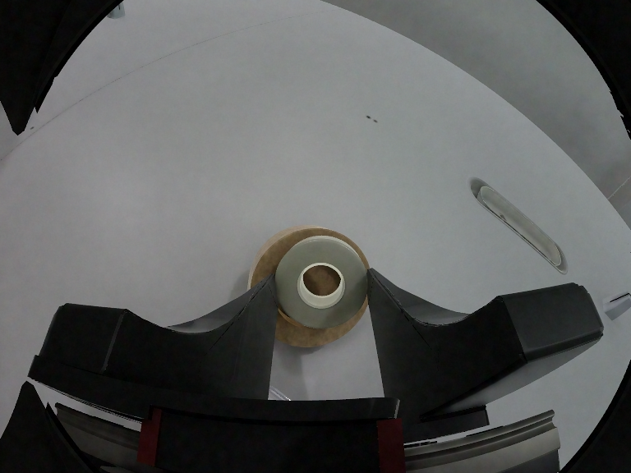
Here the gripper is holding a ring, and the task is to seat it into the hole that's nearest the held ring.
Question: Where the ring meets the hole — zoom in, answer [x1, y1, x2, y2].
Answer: [200, 160, 400, 360]
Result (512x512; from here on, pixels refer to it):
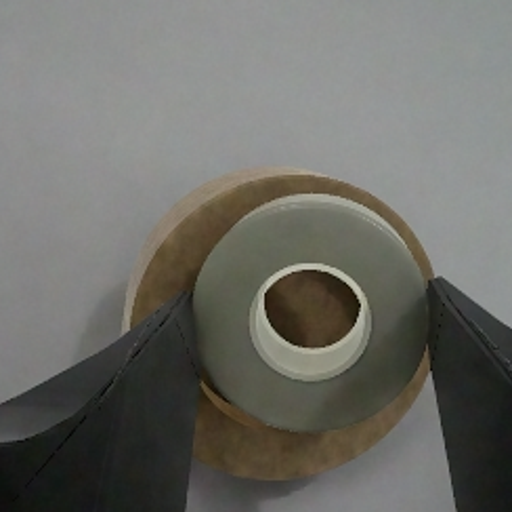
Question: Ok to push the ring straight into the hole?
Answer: No. Tilt the ring's rear end 17.5° right and 2.0° toward the bottom of the picture, pivoting on its leading end. Shift the ring 1.2 mm left and 12.1 mm toward the bottom of the picture. Then guide it straight in.
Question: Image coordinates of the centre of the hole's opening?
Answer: [293, 337]
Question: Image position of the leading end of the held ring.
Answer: [312, 301]
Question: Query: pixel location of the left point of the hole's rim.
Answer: [189, 345]
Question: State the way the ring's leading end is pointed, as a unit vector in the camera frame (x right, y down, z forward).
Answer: [0.05, -0.10, 0.99]
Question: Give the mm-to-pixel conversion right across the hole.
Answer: 4.1
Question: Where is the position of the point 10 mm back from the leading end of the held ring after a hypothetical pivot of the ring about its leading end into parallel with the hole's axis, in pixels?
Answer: [325, 314]
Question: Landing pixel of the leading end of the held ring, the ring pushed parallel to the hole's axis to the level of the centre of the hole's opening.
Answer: [298, 288]
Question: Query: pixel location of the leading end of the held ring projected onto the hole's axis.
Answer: [306, 354]
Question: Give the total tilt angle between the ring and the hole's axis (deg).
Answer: 17.6
